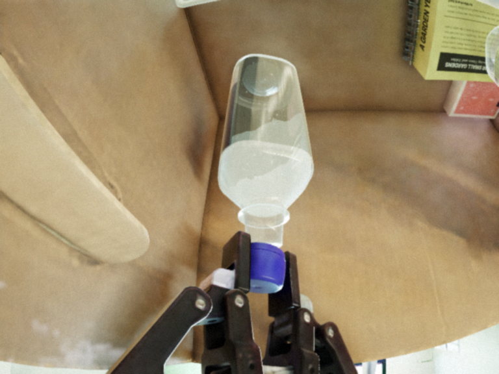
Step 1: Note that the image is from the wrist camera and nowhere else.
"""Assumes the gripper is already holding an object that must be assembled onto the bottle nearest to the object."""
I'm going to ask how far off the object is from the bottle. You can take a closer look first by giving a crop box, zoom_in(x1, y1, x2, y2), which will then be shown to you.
zoom_in(220, 200, 320, 300)
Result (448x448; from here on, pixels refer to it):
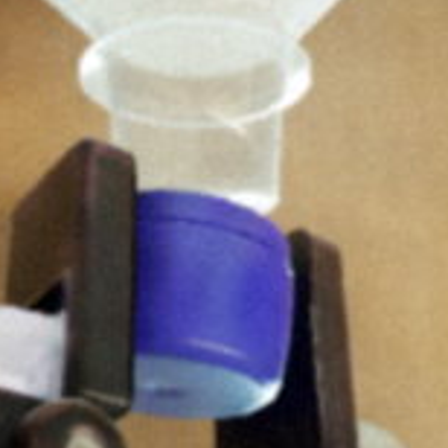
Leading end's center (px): [184, 237]
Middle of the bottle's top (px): [194, 199]
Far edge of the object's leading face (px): [182, 280]
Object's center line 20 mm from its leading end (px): [165, 375]
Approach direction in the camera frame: [0.03, -0.84, 0.55]
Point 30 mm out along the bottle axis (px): [191, 416]
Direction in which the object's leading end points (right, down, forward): [0.14, -0.75, 0.65]
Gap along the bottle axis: 5.2 mm
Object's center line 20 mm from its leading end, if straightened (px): [181, 382]
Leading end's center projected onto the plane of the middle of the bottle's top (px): [185, 201]
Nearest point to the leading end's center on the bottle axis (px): [194, 235]
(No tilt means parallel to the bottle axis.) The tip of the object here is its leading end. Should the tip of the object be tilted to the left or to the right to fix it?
The tip should be tilted to the left.
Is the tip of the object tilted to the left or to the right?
The tip is tilted to the right.
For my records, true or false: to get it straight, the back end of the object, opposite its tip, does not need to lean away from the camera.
False
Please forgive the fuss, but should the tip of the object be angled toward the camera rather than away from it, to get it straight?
Yes
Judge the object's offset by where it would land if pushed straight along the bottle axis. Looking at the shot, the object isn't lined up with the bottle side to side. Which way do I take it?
Right
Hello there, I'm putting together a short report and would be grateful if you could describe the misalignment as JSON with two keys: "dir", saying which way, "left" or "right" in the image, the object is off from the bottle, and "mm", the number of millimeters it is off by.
{"dir": "left", "mm": 1.3}
